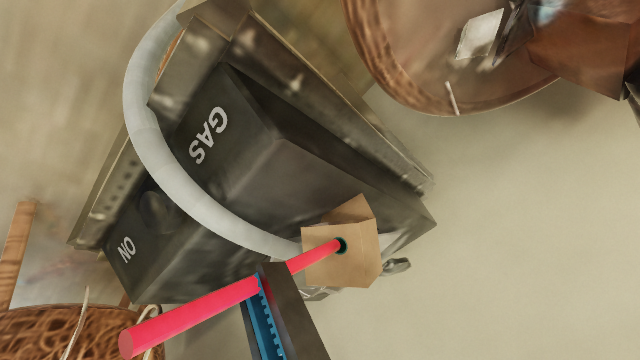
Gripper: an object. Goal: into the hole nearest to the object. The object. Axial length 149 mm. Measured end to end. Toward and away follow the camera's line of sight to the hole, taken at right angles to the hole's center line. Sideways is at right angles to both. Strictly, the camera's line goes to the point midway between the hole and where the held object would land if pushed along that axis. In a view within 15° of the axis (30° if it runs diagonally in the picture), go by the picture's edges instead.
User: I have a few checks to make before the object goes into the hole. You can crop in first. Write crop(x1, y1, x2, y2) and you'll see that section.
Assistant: crop(290, 180, 390, 280)
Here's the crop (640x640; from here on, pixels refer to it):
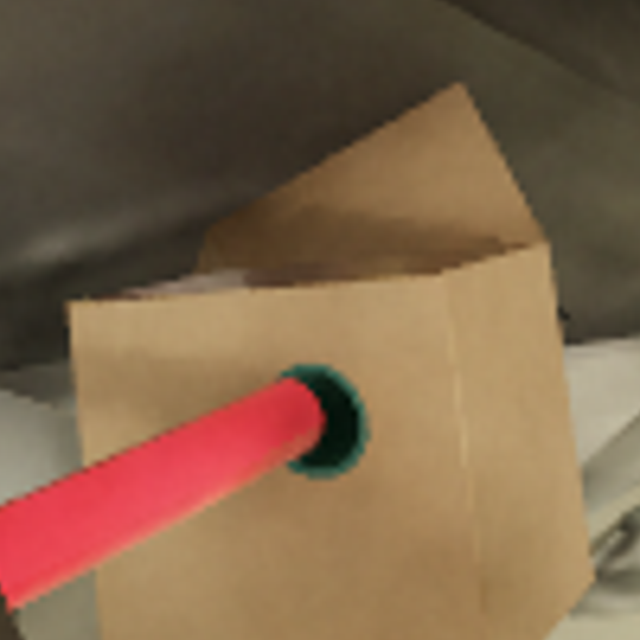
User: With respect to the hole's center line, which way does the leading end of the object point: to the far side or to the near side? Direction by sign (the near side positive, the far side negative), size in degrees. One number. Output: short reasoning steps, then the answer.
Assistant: Leading end at [287, 417]
50 mm back along its center line: [94, 509]
If it were straight, that would be at [89, 503]
The difference has a component of 3.1 px to the near side
At about 8.28 px/mm, that's 3.1 / 8.28 = 0.4 mm
Its rear end leans asin(0.4 / 50) = 0° that way
Final answer: 0
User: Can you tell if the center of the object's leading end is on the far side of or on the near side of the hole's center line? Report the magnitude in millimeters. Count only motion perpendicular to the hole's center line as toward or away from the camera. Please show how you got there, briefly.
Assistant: Leading end at [287, 417], hole at [315, 421]
Gap along the axis ≈ 2.8 mm
Pushed straight in, it lands at [295, 413]
Its miss has a component of 14.8 px to the far side
Scale that way ≈ 6.82 px/mm
Offset = 14.8 / 6.82 = 2.2 mm
Final answer: Far side, 2.2 mm
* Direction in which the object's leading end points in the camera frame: [0.45, 0.06, 0.89]
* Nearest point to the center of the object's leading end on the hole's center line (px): [306, 424]
